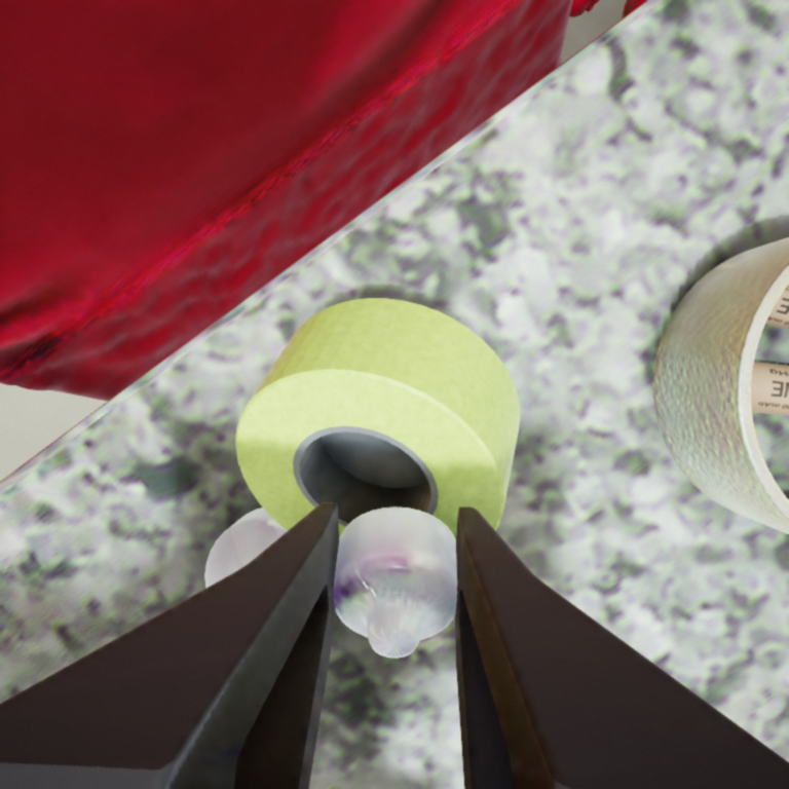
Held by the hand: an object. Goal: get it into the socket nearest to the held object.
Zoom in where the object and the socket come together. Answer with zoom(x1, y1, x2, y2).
zoom(230, 380, 600, 750)
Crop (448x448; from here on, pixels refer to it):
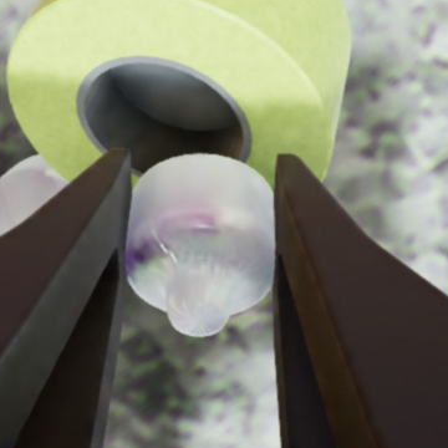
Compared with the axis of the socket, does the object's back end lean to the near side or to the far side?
Near side
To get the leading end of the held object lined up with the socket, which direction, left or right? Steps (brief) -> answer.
Leading end at [203, 204], socket at [162, 125]
Gap along the axis ≈ 11.6 mm
Pushed straight in, it lands at [221, 149]
Its miss has a component of 63.3 px right
Scale that way ≈ 6.09 px/mm
Offset = 63.3 / 6.09 = 10.4 mm
Answer: Left
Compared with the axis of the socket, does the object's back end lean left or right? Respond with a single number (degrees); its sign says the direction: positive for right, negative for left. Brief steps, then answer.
Leading end at [203, 204]
20 mm back along its center line: [198, 315]
If it were straight, that would be at [166, 318]
The difference has a component of 28.4 px right
At about 7.38 px/mm, that's 28.4 / 7.38 = 3.8 mm
Its back end leans asin(3.8 / 20) = 11° that way, so its leading end points left
Answer: 11
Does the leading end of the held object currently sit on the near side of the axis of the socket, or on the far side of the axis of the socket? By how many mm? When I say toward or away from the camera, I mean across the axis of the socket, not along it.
0.5 mm to the far side
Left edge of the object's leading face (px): [131, 188]
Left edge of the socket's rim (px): [84, 97]
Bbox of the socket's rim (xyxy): [84, 63, 243, 182]
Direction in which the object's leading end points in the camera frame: [0.04, -0.57, 0.82]
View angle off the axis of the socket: 49°
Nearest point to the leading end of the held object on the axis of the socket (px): [140, 178]
